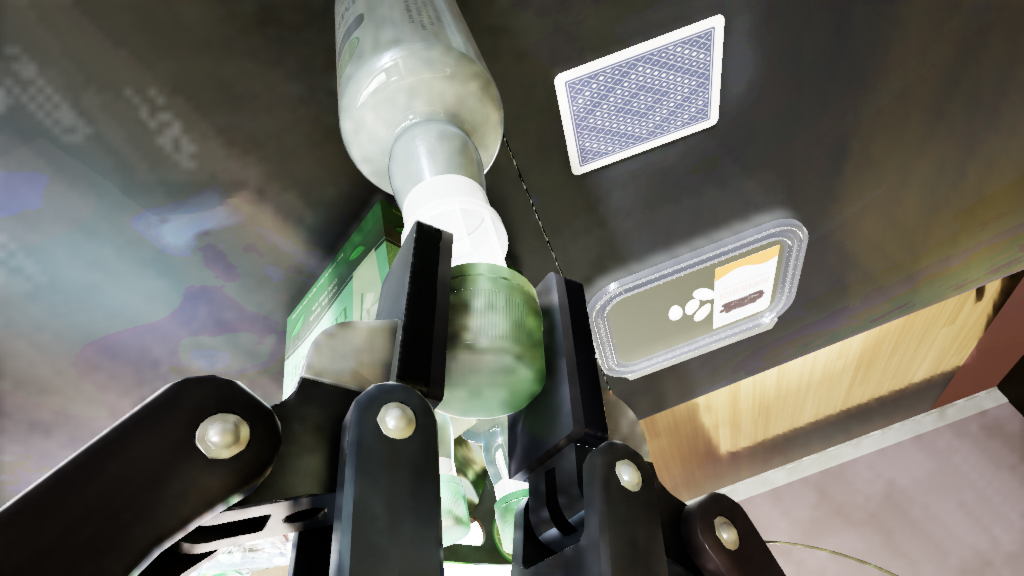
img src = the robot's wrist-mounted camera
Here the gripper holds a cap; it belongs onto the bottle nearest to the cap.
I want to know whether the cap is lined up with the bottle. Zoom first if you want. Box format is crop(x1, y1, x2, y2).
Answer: crop(370, 240, 590, 460)
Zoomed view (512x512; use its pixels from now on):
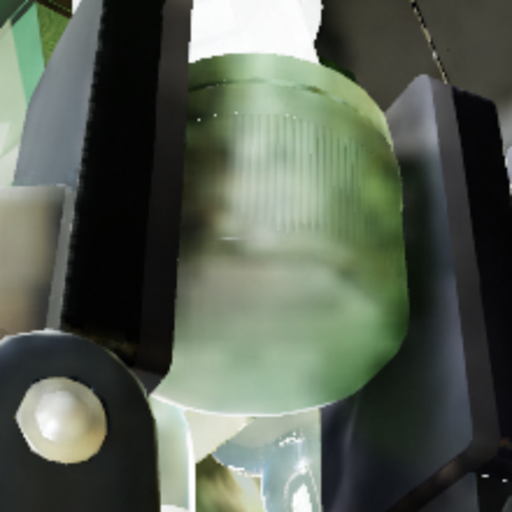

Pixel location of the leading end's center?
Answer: (253, 152)

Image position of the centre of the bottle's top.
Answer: (220, 101)

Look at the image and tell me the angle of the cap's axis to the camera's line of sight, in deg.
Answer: 47 degrees

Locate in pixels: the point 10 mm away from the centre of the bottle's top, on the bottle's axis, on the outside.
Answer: (241, 183)

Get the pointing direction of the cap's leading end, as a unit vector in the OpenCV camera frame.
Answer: [-0.03, -0.71, 0.70]

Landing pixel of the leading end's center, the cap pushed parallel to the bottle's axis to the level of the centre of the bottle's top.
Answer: (243, 112)

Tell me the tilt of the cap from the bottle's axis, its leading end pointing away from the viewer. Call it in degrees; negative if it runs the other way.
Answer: 3

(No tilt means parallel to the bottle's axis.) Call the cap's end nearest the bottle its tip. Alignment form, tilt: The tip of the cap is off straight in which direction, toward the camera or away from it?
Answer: The tip is off straight by 3° away from the camera.

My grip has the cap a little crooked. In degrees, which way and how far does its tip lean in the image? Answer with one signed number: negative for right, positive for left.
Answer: -12°

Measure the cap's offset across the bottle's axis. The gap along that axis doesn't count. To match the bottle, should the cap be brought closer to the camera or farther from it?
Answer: Closer

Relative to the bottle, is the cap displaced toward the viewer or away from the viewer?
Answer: Away from the viewer

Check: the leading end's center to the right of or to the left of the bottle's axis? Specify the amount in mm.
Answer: right, 1.7 mm

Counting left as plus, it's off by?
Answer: -1.7 mm
